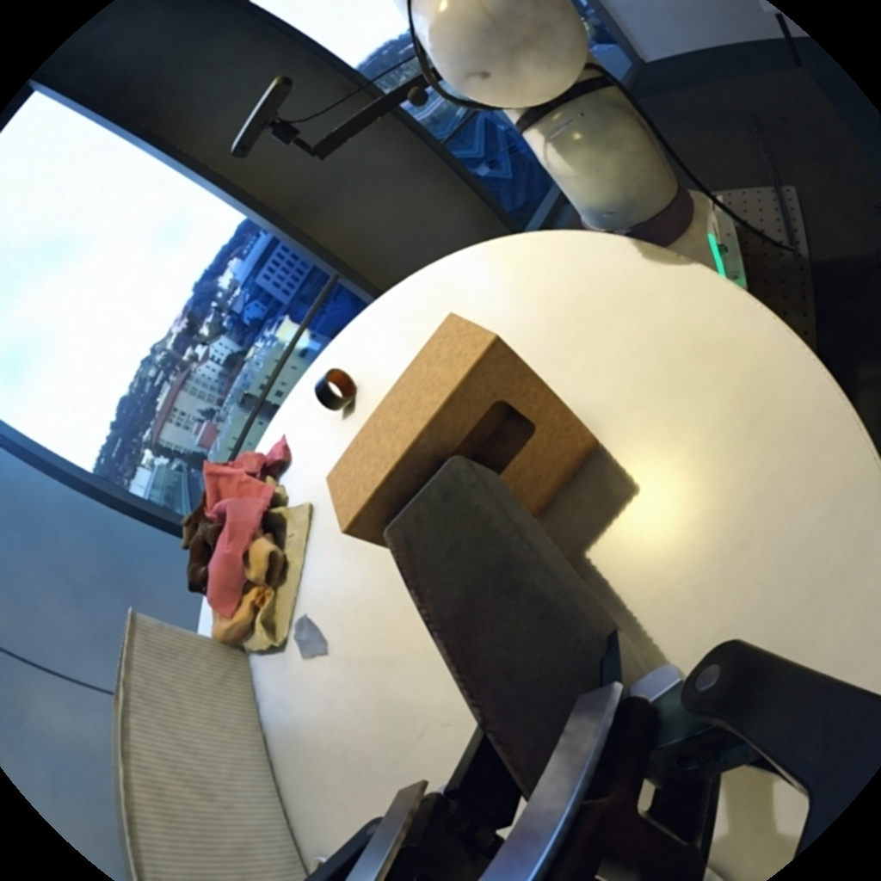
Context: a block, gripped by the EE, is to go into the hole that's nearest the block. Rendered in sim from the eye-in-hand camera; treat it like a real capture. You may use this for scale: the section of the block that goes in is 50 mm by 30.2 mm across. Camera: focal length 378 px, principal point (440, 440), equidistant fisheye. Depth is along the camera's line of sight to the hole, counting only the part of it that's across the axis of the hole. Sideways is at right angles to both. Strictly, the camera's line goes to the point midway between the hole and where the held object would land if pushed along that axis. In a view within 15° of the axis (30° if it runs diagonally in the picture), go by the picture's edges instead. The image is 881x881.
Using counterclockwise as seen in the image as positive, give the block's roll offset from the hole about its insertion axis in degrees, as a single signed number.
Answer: 2

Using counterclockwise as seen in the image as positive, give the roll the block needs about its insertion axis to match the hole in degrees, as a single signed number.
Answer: -2

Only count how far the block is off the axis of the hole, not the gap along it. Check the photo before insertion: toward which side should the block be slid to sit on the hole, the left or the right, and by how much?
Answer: The right, 27.1 mm

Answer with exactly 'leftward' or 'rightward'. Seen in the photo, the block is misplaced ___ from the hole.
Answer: leftward

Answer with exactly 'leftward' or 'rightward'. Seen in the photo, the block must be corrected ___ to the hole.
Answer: rightward

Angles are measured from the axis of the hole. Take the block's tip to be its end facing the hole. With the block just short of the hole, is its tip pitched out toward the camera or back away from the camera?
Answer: Out toward the camera
